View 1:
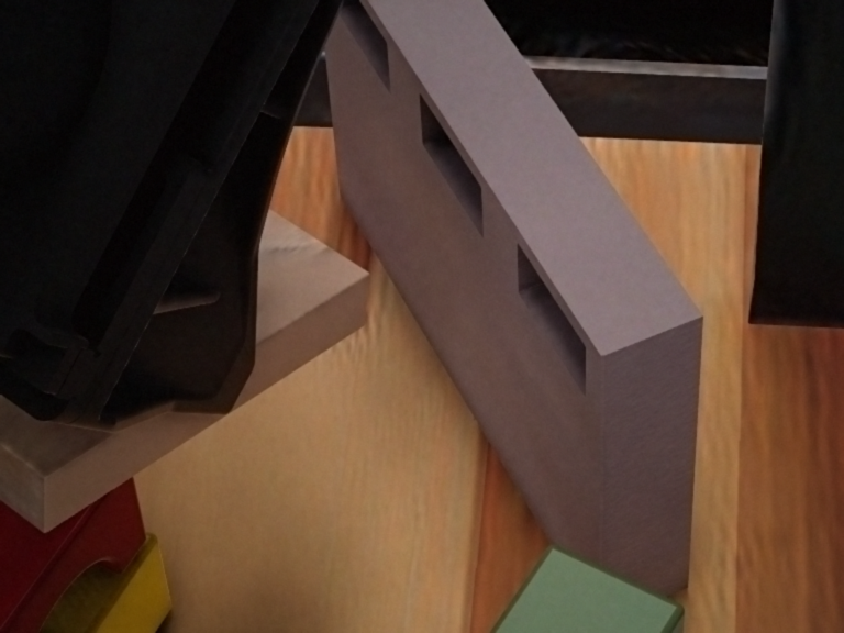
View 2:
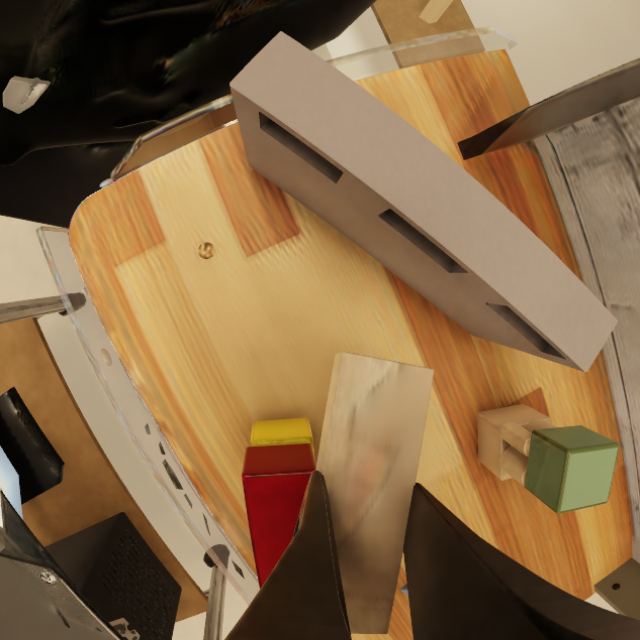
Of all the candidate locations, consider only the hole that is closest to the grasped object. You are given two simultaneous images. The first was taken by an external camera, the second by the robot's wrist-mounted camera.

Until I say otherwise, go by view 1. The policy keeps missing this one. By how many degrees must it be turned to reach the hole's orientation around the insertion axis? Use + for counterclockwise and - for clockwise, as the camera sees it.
-4°
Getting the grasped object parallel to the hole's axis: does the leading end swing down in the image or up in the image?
down
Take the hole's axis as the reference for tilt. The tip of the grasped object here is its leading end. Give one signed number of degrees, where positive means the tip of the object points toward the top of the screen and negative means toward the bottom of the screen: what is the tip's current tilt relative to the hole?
9
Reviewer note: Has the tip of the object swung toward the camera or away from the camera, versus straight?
The tip has swung 25° away from the camera.
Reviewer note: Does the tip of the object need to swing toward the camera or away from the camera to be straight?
The tip needs to swing 25° toward the camera.
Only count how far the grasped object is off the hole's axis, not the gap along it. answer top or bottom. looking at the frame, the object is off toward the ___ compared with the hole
bottom
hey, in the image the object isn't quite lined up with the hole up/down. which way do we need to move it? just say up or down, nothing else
up
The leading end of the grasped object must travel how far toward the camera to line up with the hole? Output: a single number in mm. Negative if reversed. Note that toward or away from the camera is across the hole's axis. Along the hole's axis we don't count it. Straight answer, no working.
-7.5
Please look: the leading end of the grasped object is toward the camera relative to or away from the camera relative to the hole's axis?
toward
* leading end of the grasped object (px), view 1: (317, 266)
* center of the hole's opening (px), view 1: (451, 165)
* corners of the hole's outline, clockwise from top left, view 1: (419, 92), (481, 187), (483, 239), (422, 144)
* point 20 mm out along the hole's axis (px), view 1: (365, 197)
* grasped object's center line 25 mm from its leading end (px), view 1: (232, 318)
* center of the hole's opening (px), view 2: (422, 242)
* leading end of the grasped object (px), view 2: (383, 361)
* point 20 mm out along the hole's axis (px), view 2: (384, 294)
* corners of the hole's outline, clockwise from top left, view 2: (377, 215), (390, 208), (469, 273), (449, 272)
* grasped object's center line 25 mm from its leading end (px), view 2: (370, 440)
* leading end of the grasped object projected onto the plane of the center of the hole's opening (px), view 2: (451, 267)
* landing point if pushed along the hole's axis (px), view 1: (476, 205)
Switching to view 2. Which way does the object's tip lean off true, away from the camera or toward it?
Away
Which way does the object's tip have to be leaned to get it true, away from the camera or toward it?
Toward
